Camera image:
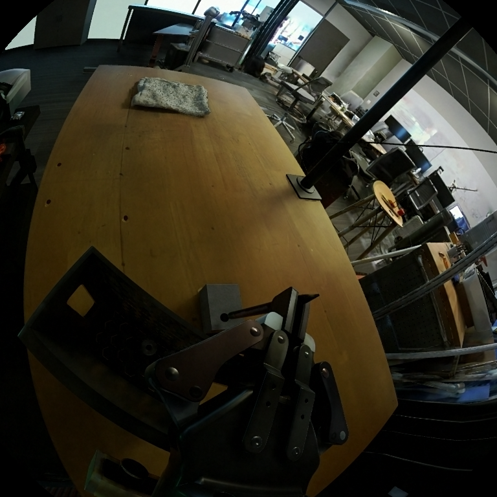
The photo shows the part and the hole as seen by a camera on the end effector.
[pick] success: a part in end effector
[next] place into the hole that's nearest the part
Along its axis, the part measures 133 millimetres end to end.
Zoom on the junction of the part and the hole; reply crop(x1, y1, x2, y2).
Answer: crop(180, 260, 280, 360)
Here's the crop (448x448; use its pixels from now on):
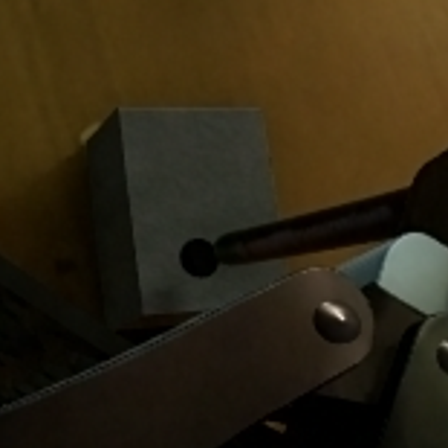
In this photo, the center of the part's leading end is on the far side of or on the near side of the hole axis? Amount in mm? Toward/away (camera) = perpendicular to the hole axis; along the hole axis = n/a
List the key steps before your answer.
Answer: Leading end at x=227, y=250, hole at x=199, y=258
Gap along the axis ≈ 9.7 mm
Pushed straight in, it lands at x=213, y=257
Its miss has a component of 12.3 px to the far side
Scale that way ≈ 3.48 px/mm
Offset = 12.3 / 3.48 = 3.5 mm
Answer: far side, 3.5 mm
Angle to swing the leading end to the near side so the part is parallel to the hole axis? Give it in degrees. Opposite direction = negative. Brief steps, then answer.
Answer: If it were straight, the part would be seen about 26° from end-on
It's seen about 24° from end-on
Its tail end leans 26 - 24 = 2° to the near side, so its leading end points to the far side
Answer: 2
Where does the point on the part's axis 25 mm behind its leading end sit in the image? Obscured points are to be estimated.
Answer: x=271, y=241
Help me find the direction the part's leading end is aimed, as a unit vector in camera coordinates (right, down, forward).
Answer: [-0.48, 0.35, 0.81]
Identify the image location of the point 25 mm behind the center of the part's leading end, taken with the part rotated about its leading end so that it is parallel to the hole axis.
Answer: x=269, y=228
